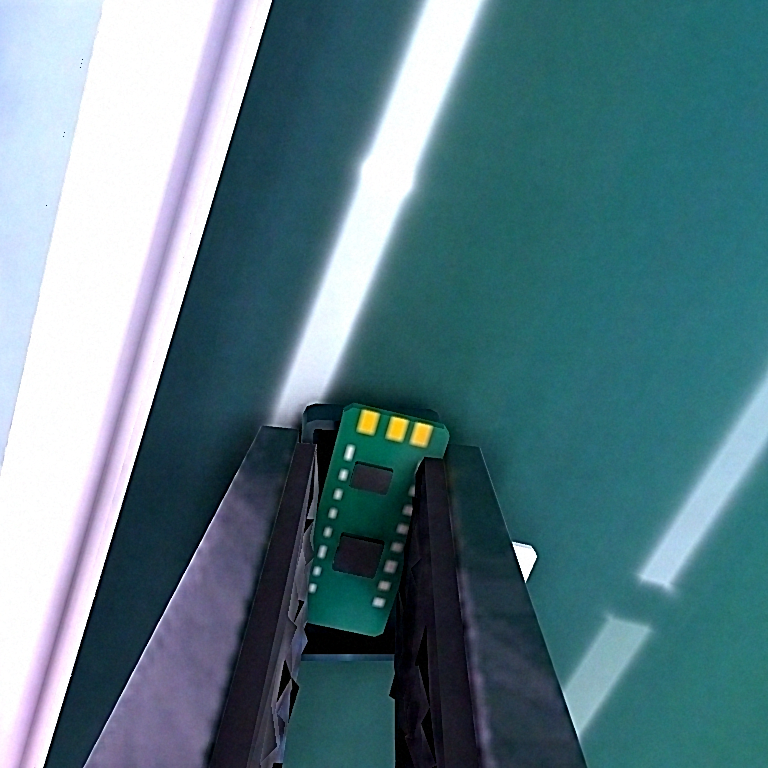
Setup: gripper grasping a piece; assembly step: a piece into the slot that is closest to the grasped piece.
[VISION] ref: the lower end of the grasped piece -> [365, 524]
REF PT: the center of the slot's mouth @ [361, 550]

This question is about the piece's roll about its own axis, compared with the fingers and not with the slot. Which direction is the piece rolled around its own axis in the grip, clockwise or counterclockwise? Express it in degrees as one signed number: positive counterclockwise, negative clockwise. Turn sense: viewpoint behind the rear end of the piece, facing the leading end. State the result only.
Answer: -8
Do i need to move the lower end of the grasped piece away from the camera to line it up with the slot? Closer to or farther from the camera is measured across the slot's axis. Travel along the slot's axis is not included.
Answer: Yes
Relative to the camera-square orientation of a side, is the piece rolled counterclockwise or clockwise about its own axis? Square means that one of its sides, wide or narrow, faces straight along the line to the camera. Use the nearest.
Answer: Clockwise
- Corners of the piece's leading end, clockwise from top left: [345, 400], [451, 425], [381, 630], [290, 611]
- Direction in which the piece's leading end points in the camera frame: [0.02, -0.42, 0.91]
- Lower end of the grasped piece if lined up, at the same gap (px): [362, 558]
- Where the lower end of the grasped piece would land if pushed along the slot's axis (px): [364, 517]
